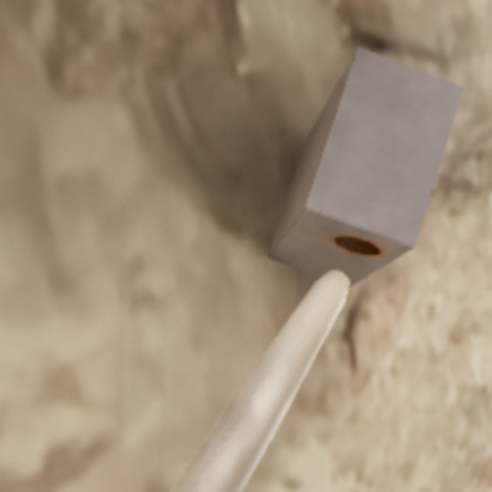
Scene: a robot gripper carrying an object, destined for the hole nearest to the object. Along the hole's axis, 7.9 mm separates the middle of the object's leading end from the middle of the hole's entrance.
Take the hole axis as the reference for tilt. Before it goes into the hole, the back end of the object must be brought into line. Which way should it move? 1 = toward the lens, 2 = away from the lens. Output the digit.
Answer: 2
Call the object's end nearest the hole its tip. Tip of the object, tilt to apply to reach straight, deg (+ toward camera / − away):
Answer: 9.0°
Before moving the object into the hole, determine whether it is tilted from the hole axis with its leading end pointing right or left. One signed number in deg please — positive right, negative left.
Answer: +13.2
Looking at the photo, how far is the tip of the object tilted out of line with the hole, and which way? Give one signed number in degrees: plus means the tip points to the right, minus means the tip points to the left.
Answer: 13.2°
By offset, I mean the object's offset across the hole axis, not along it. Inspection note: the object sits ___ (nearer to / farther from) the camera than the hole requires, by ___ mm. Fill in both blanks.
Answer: Farther from, 3 mm
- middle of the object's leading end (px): [340, 275]
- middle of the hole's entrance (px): [357, 246]
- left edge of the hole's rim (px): [334, 239]
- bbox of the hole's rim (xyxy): [334, 236, 380, 255]
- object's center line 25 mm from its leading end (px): [291, 353]
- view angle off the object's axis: 67.0 degrees
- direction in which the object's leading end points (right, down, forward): [0.53, -0.82, 0.23]
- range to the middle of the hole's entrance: 18.8 cm
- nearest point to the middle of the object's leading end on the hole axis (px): [348, 274]
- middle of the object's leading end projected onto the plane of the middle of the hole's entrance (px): [349, 247]
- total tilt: 15.9 degrees
